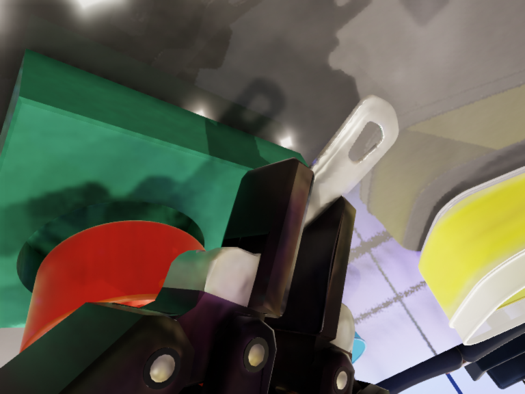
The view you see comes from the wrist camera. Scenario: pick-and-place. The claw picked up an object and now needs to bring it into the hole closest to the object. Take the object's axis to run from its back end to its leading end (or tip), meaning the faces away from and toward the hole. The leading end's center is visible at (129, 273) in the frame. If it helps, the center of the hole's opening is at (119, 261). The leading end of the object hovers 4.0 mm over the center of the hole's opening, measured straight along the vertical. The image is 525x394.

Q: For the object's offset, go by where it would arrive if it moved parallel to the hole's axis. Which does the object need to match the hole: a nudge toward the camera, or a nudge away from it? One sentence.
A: It needs a nudge toward the camera.
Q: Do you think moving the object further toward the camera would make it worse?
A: No
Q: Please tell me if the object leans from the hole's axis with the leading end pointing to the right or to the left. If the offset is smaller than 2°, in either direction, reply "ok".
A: Right
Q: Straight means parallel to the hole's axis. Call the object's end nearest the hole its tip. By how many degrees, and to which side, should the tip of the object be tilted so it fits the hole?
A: 4° to the left
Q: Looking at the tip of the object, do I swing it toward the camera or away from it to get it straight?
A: Toward
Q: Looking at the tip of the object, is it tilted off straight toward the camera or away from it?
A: Away
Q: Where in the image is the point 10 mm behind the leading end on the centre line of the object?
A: (130, 295)
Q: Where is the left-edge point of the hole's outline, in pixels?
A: (19, 278)
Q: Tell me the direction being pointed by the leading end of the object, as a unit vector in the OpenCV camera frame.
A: [-0.29, -0.66, 0.70]
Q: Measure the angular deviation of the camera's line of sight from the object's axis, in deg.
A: 52°
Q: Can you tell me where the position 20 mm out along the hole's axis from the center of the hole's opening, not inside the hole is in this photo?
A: (125, 308)
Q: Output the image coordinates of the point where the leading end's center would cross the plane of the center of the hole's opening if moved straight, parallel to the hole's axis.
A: (128, 264)
